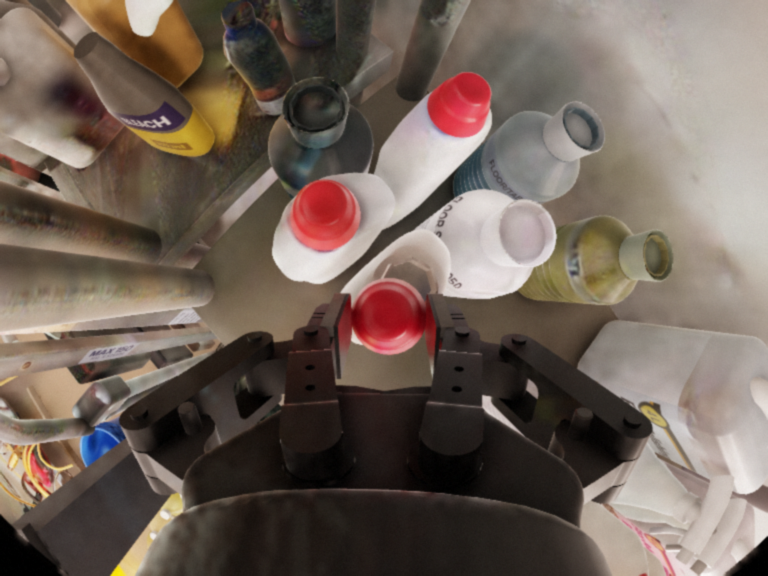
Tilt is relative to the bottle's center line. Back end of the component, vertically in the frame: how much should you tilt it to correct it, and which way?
5°, down

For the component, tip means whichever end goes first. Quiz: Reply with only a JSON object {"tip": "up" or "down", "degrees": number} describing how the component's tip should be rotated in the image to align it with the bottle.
{"tip": "up", "degrees": 5}

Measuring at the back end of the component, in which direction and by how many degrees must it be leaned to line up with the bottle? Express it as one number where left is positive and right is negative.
-9°

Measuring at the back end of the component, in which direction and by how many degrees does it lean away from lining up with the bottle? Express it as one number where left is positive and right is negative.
+9°

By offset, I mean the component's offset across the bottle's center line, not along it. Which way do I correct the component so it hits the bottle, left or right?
right

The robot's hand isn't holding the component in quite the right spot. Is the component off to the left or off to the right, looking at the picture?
It's off to the left.

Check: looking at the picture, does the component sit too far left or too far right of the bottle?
Too far left

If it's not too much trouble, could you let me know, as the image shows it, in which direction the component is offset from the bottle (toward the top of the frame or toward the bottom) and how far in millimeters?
Toward the bottom of the frame, 13.2 mm

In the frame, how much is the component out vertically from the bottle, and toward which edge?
13.2 mm, toward the bottom edge

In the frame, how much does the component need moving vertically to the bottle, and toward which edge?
13.2 mm, toward the top edge
